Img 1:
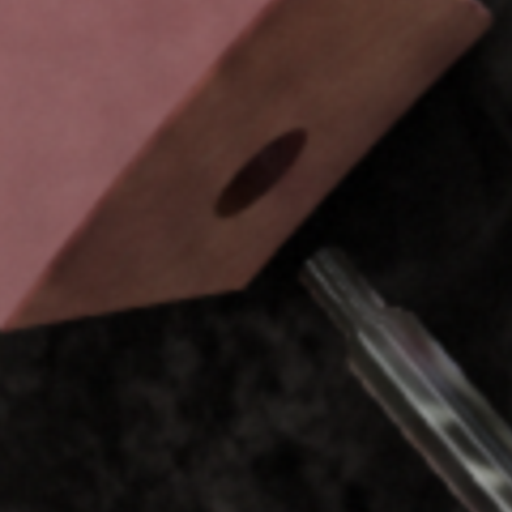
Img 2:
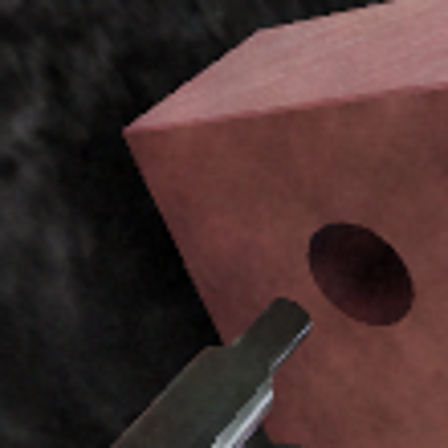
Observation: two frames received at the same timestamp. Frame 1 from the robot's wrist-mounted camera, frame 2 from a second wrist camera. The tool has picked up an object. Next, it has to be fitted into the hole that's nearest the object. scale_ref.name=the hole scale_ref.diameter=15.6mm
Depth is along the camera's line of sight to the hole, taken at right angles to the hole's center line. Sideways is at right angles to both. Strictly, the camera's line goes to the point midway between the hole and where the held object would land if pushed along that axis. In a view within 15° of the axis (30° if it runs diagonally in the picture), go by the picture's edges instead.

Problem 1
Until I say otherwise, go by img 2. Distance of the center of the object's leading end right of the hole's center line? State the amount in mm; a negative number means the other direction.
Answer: -2.5
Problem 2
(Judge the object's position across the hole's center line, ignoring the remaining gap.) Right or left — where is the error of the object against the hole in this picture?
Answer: Left
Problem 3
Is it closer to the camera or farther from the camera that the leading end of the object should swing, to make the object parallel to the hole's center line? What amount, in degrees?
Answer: 7° closer
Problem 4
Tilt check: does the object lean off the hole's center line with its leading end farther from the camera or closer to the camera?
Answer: farther
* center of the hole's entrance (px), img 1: (261, 174)
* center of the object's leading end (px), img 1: (318, 261)
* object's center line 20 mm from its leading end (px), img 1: (416, 382)
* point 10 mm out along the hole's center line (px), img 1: (312, 230)
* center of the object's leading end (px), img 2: (289, 318)
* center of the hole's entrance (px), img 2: (359, 275)
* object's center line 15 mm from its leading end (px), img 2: (224, 393)
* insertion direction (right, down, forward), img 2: [0.58, -0.60, 0.55]
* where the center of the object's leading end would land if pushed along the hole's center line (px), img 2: (347, 259)
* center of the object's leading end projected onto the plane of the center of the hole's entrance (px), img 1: (251, 188)
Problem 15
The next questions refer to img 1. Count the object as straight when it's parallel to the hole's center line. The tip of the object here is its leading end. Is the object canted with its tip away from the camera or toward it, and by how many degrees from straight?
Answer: Tip away from the camera, 6°
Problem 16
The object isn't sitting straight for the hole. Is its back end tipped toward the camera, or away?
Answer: Toward
